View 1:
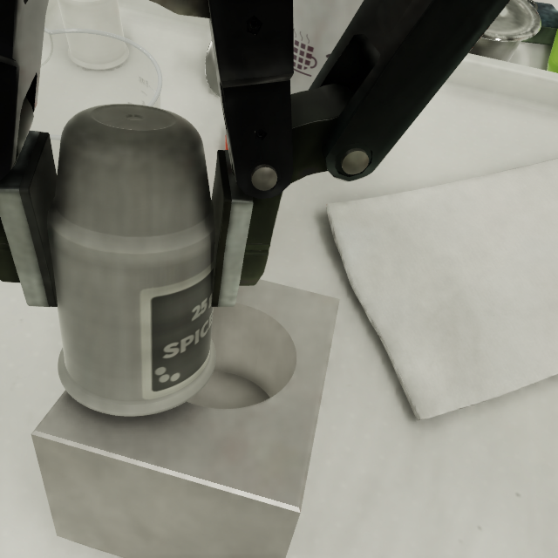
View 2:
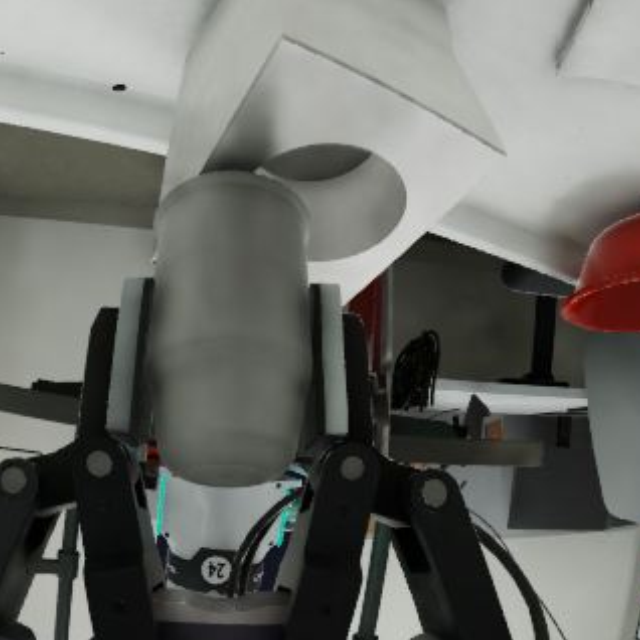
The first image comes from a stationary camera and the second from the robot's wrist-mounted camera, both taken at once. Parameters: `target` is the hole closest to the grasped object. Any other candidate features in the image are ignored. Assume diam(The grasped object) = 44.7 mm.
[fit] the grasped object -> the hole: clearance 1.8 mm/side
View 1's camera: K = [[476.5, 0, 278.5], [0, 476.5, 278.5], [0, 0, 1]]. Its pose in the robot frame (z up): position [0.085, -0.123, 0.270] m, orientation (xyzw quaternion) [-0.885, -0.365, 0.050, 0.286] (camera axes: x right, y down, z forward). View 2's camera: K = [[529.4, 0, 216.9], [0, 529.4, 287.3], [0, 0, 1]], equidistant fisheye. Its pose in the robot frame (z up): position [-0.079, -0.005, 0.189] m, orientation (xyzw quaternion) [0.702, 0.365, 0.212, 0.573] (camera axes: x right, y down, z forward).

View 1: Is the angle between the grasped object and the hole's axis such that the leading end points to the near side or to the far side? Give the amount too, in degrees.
near side, 2°

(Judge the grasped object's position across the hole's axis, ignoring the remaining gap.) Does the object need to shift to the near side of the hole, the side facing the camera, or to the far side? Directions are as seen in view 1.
far
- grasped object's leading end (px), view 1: (140, 360)
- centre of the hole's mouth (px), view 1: (223, 348)
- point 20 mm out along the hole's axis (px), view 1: (228, 300)
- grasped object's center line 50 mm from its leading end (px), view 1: (136, 209)
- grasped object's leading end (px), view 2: (232, 225)
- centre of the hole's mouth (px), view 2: (323, 209)
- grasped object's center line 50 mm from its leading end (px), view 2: (228, 384)
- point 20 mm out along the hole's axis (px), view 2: (330, 265)
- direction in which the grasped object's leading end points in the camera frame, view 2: [0.03, -0.80, 0.60]
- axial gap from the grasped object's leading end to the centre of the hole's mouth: 2 mm
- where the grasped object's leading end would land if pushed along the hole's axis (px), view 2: (232, 220)
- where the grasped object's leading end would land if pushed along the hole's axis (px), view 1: (140, 365)

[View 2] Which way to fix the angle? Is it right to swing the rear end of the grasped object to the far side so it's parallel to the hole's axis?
yes

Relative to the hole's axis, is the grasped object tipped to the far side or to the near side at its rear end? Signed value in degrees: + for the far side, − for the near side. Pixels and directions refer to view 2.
-2
